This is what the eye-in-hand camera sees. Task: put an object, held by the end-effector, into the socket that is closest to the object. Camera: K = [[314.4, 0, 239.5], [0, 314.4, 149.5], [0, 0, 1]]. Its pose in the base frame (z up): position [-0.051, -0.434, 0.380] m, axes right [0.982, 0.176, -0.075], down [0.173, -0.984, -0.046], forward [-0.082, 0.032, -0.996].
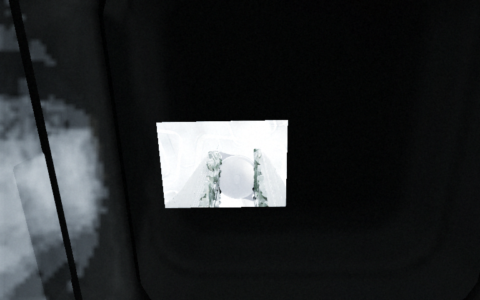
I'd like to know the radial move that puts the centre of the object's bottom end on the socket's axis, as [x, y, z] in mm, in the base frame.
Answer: [-0.4, 4.4, 0.0]

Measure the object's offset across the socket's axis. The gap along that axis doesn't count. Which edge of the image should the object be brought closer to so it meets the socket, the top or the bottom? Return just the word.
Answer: top

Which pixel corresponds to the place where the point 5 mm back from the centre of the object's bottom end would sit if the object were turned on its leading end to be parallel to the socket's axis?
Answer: (236, 176)

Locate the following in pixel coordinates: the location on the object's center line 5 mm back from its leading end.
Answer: (237, 177)

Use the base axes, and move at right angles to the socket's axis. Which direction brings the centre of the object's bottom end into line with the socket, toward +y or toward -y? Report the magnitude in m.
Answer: +y, 0.004 m

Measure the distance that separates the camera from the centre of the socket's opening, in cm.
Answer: 14.4 cm

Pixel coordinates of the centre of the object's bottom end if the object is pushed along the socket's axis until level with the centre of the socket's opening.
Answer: (238, 175)

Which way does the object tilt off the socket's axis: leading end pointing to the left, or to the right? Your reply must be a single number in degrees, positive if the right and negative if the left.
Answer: -4

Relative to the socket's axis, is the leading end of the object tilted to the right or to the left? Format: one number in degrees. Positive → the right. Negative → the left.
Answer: -4

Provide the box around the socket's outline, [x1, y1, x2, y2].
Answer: [190, 132, 287, 199]

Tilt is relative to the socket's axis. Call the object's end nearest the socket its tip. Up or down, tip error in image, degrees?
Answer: Up 8°

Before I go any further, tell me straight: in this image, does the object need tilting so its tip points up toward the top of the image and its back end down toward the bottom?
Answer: No

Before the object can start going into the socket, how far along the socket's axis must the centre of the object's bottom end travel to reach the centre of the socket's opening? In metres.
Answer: Can't tell exactly from nearly end-on: probably 0.000 to 0.013 m. A look from the side would help.

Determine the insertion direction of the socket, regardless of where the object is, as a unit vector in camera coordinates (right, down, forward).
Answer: [0.08, 0.05, 1.00]

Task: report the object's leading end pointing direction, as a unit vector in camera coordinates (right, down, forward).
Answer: [0.00, -0.09, 1.00]

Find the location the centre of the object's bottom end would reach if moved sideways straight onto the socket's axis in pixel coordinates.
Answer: (237, 165)

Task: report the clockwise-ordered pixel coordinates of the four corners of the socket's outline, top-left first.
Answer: (197, 132), (287, 141), (282, 199), (190, 189)

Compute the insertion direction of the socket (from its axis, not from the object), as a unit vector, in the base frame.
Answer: [0.00, 0.00, -1.00]

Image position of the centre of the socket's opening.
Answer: (238, 165)
